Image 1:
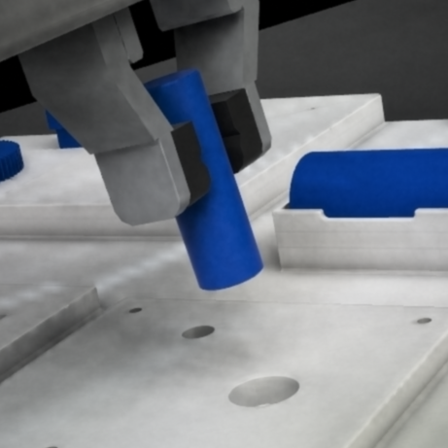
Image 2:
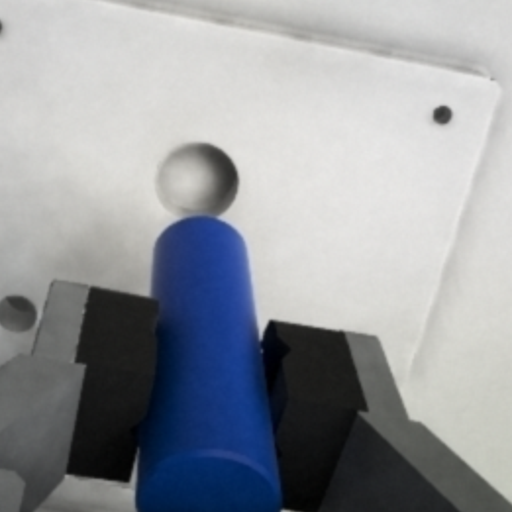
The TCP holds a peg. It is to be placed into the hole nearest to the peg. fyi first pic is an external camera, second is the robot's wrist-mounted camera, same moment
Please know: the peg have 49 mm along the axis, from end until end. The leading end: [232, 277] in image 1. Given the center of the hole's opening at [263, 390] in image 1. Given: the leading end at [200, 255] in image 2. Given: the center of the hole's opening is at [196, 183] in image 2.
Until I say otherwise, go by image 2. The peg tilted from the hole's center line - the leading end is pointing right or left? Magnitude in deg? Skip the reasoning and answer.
1° right
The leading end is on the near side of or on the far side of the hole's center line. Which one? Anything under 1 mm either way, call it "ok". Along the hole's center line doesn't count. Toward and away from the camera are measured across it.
Far side
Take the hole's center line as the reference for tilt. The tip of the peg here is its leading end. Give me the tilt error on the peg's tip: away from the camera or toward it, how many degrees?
Toward the camera, 9°
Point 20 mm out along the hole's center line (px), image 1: [250, 313]
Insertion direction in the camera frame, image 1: [0.16, 0.94, 0.30]
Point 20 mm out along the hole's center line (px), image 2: [197, 219]
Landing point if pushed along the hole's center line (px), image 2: [197, 195]
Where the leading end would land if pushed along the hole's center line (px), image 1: [252, 391]
